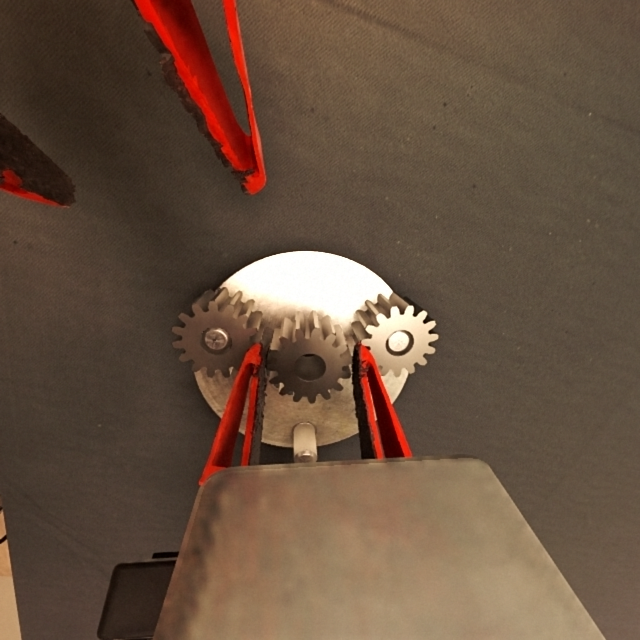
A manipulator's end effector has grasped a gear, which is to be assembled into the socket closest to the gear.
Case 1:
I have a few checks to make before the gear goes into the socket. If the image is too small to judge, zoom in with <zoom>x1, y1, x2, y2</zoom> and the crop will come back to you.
<zoom>200, 180, 440, 420</zoom>
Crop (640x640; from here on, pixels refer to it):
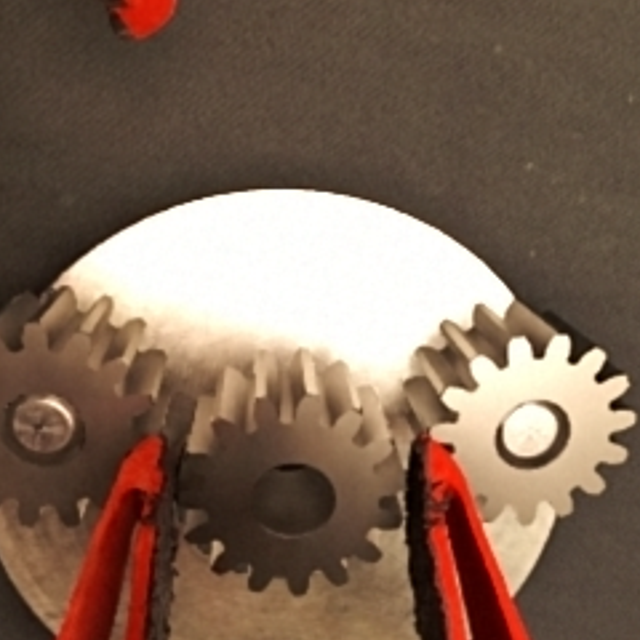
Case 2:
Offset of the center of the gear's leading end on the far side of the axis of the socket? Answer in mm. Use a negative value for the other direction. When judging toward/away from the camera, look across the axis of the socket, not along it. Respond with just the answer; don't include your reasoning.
-18.0
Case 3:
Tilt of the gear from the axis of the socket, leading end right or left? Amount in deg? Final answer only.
right, 1°
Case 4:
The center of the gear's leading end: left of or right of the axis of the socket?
right
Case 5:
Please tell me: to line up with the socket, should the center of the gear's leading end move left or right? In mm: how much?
left, 2.5 mm
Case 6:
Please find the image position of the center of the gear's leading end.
(288, 439)
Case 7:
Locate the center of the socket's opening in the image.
(282, 488)
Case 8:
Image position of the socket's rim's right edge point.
(389, 476)
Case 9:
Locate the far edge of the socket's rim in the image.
(292, 578)
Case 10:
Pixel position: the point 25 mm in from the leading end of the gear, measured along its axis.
(292, 499)
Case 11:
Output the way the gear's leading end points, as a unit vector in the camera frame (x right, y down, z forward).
[-0.07, -0.36, 0.93]
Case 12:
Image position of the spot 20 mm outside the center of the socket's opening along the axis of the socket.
(286, 536)
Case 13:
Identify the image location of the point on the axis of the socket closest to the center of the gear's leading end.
(284, 513)
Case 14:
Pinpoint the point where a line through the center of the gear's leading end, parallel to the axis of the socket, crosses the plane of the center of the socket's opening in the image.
(286, 418)
